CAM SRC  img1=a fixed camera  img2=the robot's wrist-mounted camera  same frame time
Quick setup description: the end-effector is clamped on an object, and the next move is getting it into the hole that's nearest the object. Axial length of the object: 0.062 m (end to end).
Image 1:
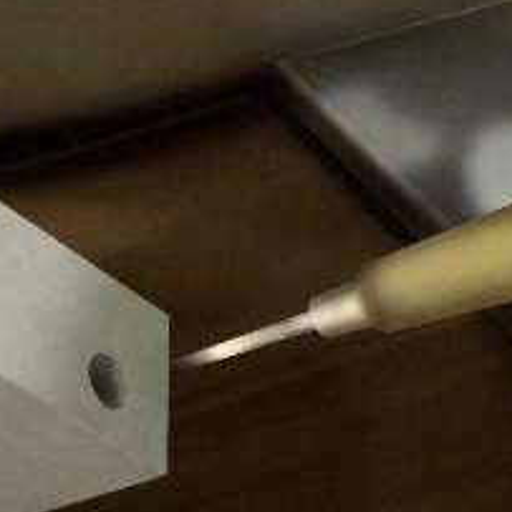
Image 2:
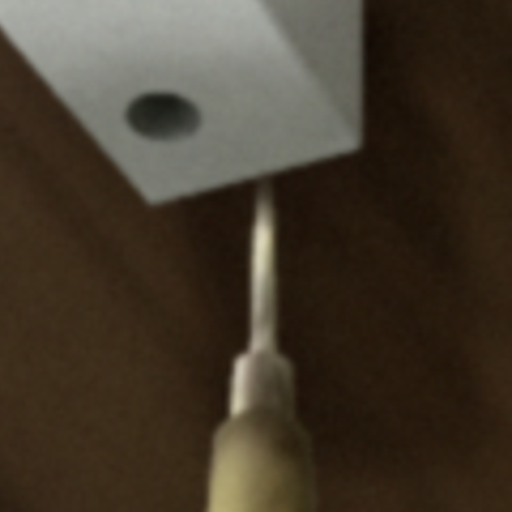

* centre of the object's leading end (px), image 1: (167, 369)
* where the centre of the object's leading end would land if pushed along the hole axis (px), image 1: (160, 371)
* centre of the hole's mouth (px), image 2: (163, 117)
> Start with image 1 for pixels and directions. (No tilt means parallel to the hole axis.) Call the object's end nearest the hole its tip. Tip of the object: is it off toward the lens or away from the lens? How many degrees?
Toward the lens, 2°
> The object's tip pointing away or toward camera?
toward
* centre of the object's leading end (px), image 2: (265, 172)
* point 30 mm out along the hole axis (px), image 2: (135, 485)
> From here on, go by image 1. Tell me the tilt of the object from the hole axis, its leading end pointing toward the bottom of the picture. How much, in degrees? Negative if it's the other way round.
-1
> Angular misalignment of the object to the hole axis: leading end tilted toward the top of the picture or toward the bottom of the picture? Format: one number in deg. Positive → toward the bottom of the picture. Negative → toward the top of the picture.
-1
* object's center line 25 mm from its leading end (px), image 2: (263, 475)
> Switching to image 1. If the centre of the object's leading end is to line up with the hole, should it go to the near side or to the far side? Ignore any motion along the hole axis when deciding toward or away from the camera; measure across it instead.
near side
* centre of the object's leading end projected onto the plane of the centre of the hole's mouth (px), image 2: (265, 162)
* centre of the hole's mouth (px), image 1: (108, 381)
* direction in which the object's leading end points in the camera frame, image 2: [0.02, -0.81, 0.59]
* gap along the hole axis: 0.9 mm
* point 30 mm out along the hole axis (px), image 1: (398, 277)
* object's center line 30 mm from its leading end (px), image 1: (460, 270)
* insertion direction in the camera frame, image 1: [-0.67, 0.29, 0.68]
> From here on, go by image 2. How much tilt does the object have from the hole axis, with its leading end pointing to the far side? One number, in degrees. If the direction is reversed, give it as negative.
-2
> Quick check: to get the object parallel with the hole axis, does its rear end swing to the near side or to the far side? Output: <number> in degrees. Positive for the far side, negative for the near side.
-2
